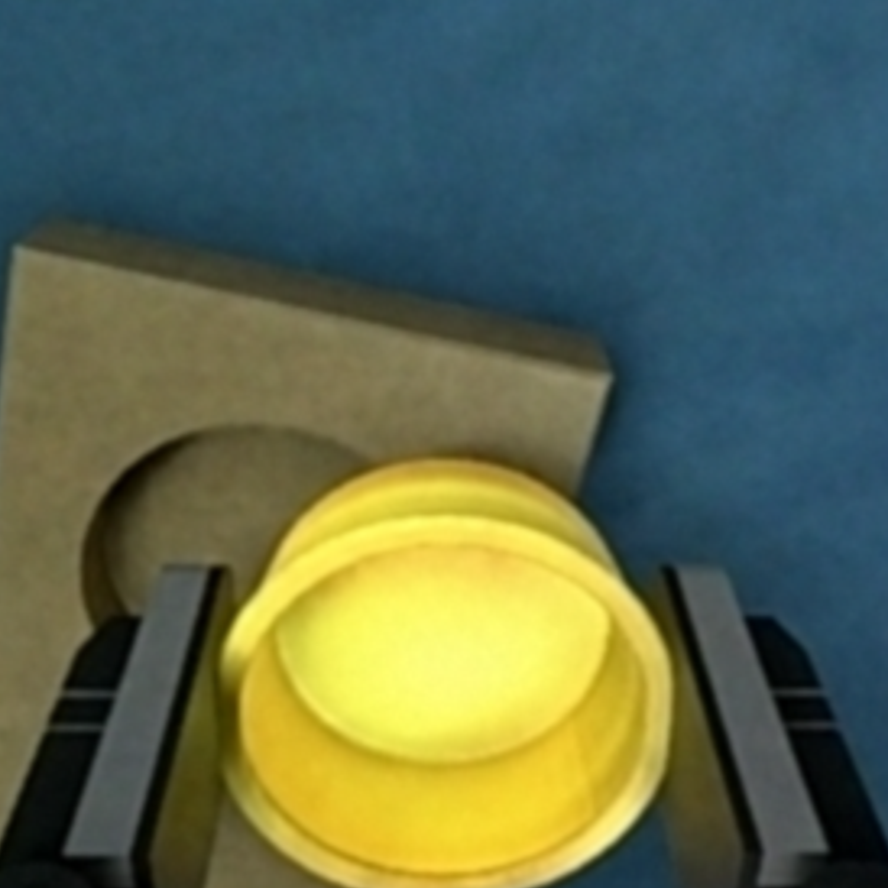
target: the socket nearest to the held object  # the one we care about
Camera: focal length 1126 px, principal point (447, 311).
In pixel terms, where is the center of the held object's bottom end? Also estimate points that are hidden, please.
(442, 616)
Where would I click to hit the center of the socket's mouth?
(261, 587)
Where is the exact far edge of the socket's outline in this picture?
(245, 734)
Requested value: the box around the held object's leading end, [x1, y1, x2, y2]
[263, 455, 621, 760]
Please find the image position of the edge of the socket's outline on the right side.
(440, 610)
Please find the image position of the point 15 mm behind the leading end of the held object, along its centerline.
(443, 701)
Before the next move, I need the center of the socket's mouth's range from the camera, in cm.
15.1 cm
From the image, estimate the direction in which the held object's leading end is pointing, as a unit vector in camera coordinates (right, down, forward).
[-0.01, -0.33, 0.94]
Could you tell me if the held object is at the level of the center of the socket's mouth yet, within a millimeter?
No
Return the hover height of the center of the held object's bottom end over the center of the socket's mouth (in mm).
13 mm
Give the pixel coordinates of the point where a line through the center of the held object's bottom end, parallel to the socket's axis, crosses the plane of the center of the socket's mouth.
(442, 556)
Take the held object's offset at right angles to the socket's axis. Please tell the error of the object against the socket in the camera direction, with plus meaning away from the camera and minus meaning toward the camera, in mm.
-8 mm
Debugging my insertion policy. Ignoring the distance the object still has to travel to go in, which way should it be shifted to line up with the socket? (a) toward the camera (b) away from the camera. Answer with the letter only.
b
